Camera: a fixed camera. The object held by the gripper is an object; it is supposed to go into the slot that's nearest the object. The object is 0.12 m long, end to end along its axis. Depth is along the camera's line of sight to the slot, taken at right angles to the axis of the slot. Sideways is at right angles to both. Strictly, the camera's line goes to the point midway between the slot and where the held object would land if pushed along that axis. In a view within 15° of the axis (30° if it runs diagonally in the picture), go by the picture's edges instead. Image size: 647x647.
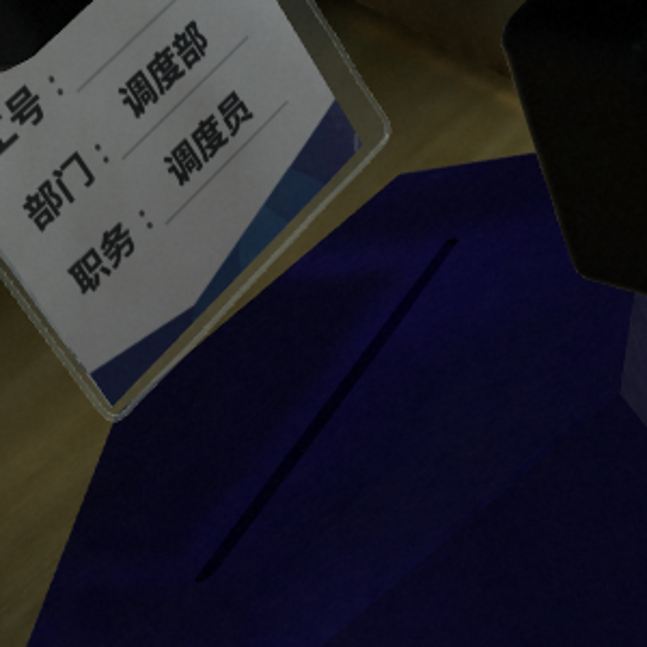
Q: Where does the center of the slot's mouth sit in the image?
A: [333, 403]
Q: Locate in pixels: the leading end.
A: [261, 277]
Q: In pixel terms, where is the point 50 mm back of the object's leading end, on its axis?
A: [95, 28]
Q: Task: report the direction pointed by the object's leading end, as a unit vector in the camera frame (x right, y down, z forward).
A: [0.49, 0.76, 0.43]
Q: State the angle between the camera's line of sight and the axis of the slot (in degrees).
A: 66°
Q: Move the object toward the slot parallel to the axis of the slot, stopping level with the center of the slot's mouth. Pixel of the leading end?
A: [354, 385]
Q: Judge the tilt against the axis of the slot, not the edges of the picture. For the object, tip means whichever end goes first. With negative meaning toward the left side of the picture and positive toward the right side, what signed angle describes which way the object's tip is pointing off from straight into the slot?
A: -7°
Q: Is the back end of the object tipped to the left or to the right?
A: right
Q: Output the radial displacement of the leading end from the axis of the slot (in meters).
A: 0.0047 m
